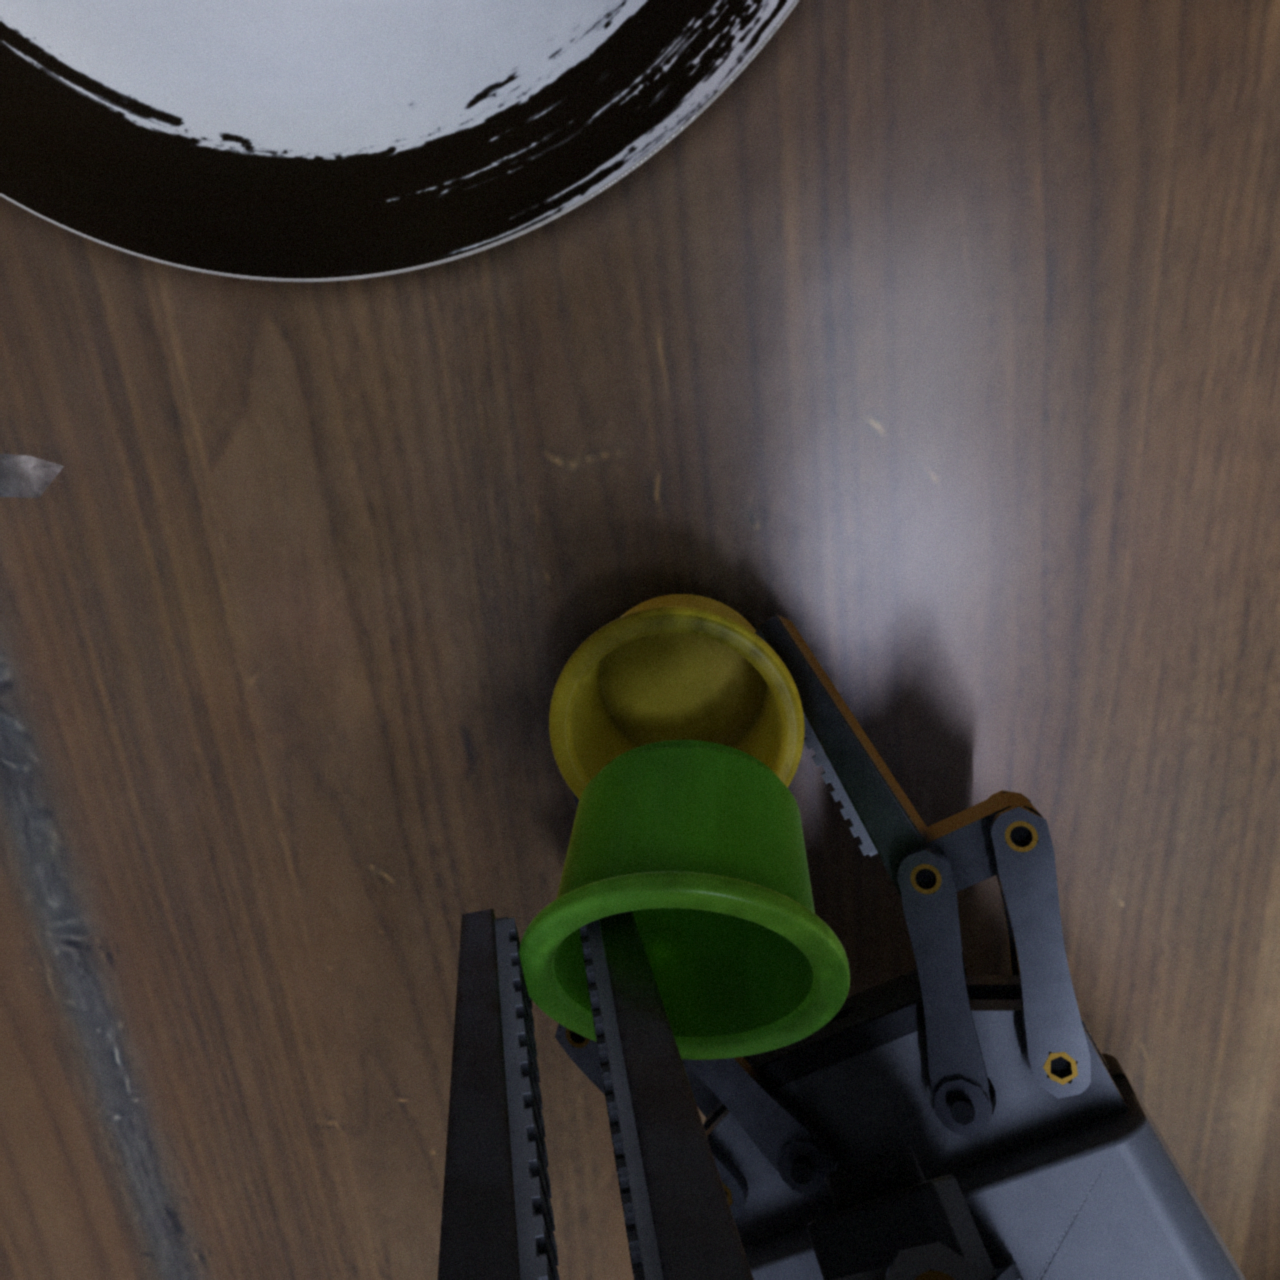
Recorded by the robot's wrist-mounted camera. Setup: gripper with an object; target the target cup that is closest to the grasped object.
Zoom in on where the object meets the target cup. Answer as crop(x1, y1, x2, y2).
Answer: crop(420, 470, 990, 1040)
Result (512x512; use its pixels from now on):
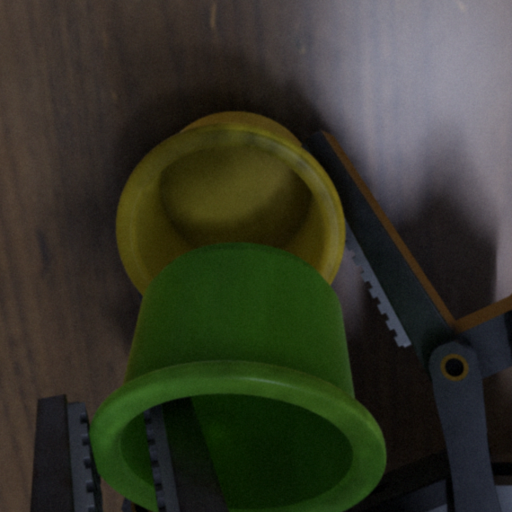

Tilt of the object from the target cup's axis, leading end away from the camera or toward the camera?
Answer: toward

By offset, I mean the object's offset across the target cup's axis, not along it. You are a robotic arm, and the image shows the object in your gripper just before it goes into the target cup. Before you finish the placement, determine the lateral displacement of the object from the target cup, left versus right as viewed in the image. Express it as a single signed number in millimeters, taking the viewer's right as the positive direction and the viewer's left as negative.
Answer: +3.9 mm
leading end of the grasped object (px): [241, 303]
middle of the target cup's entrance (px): [228, 236]
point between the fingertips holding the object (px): [120, 441]
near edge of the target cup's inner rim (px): [235, 146]
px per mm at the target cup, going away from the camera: 3.8
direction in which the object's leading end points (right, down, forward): [0.07, -0.65, 0.75]
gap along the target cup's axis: 31.5 mm
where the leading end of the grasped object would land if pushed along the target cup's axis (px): [244, 237]
